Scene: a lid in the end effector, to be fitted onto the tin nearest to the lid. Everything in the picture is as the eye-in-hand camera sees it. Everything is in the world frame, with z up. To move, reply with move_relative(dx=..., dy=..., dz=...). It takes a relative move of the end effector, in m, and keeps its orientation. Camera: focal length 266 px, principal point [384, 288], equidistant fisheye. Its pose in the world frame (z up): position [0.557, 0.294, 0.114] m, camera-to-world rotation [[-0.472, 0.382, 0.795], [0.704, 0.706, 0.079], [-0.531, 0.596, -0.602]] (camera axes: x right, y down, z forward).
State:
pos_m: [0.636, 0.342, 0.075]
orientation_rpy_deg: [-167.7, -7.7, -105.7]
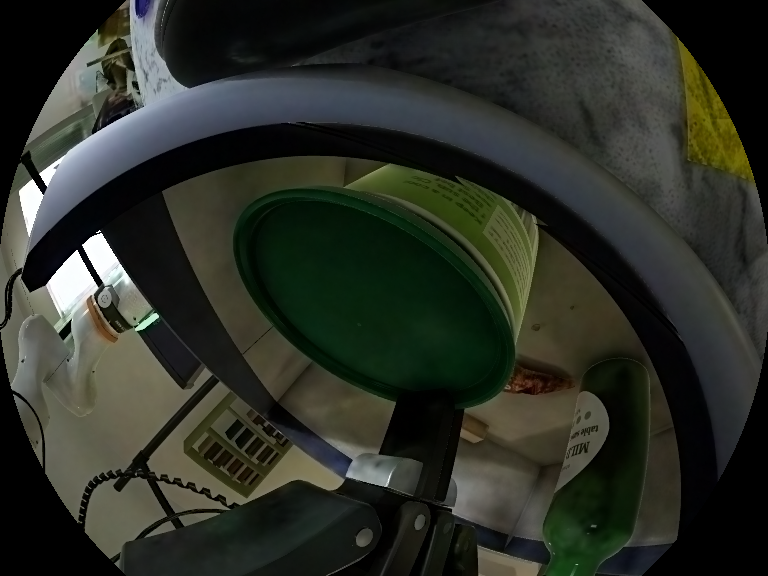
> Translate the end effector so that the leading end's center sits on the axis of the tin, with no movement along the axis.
move_relative(dx=0.007, dy=0.006, dz=0.000)
